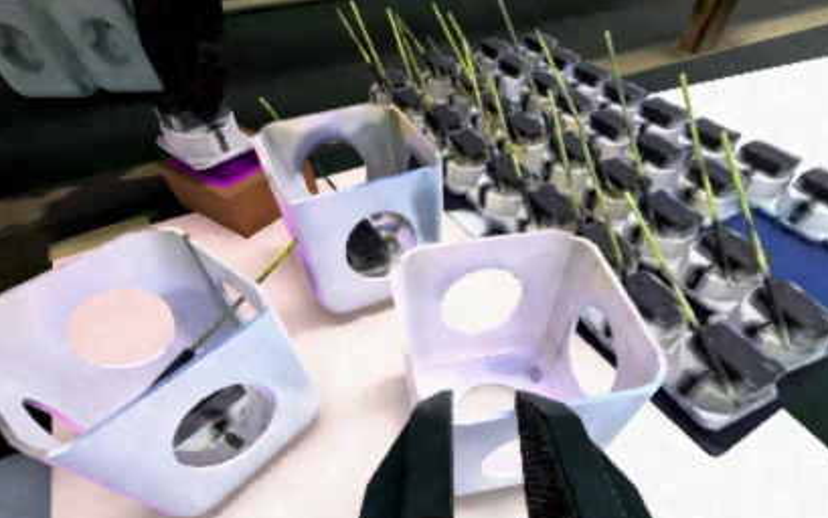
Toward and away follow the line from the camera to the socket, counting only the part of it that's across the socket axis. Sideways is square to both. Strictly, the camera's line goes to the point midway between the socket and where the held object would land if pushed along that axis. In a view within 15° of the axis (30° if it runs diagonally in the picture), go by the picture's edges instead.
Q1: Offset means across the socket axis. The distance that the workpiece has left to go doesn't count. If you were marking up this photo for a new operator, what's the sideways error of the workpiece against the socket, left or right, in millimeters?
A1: Left, 8.7 mm
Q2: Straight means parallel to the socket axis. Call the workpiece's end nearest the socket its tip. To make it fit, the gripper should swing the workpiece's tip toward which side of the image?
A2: Right
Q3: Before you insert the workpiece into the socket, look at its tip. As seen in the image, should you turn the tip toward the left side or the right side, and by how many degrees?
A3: The right side, 3 degrees
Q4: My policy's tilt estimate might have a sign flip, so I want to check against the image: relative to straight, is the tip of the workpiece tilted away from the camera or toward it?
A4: The tip is tilted away from the camera.
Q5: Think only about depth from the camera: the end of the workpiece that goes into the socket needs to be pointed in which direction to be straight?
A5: Toward the camera
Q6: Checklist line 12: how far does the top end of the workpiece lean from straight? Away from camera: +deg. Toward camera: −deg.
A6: -3°
